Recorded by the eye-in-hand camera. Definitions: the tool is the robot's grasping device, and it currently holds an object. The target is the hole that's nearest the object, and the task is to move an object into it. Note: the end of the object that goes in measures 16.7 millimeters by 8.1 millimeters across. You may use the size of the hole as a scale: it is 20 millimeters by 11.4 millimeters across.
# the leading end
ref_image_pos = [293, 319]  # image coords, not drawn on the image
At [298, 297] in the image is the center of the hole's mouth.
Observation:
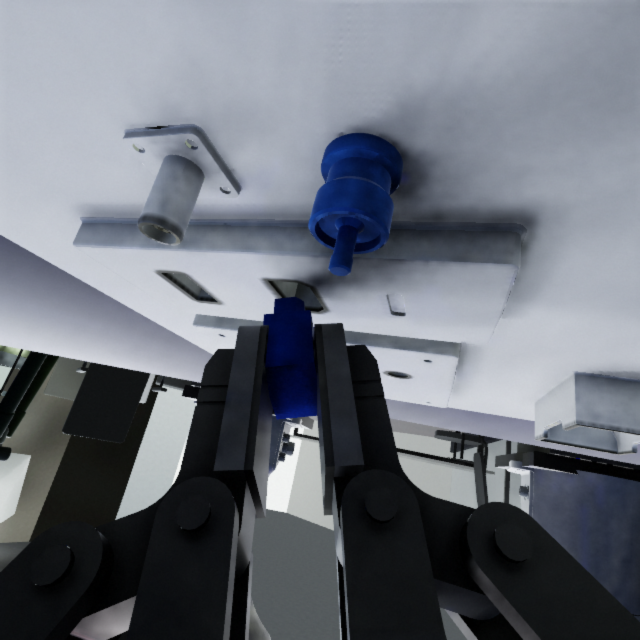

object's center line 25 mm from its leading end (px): [294, 390]
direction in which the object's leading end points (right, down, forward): [-0.06, -0.68, 0.73]
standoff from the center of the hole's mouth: 7 mm
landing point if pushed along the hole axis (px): [298, 297]
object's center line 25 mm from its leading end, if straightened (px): [272, 406]

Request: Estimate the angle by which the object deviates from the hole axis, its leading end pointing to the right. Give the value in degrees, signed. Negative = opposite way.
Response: -10

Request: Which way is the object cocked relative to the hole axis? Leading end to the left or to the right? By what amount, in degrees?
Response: left, 10°

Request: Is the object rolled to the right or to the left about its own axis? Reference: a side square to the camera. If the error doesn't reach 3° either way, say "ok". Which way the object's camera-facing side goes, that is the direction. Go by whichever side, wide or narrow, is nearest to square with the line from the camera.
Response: left

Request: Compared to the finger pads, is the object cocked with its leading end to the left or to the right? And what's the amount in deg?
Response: left, 1°

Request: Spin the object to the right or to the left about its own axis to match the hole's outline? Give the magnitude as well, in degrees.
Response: left, 8°

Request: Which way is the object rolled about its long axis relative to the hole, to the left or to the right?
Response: right

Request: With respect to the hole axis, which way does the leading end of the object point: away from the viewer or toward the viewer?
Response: away

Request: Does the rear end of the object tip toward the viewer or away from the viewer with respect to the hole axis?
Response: toward
